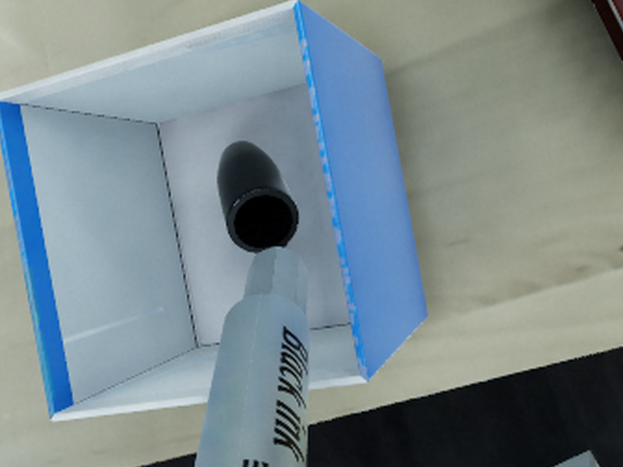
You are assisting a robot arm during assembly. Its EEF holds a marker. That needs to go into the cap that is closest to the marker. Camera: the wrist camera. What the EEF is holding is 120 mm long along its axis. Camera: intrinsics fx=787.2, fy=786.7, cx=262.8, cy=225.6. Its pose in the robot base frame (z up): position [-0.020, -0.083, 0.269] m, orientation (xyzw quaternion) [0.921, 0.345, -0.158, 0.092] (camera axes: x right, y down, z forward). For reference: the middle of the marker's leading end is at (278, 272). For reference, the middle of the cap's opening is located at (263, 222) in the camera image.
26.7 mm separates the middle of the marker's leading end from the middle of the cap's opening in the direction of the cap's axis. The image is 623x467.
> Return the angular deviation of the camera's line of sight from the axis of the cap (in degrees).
29°
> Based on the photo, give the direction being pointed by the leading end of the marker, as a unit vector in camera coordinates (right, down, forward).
[0.07, -0.46, 0.89]
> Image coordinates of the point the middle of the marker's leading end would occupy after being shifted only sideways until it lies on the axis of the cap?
(279, 266)
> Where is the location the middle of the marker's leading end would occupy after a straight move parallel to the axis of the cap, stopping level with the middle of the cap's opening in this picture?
(262, 227)
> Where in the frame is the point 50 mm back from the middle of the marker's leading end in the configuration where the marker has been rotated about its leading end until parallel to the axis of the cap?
(318, 390)
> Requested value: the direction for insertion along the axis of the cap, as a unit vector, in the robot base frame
[-0.61, 0.00, -0.79]
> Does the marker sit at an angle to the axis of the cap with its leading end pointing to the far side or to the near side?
far side
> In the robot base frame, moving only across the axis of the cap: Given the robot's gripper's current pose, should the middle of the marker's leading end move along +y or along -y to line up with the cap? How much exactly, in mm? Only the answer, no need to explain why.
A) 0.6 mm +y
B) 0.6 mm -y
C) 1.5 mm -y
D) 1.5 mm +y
D
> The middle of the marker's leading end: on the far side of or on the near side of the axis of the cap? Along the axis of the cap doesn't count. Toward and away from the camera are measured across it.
far side
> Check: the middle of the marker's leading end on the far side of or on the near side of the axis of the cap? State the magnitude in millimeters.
far side, 1.6 mm
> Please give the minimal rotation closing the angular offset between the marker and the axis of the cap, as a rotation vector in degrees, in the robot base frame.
[-6, 11, 5]
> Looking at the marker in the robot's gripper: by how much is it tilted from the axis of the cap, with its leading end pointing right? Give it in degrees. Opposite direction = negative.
13
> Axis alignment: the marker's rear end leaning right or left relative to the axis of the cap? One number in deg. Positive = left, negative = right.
13
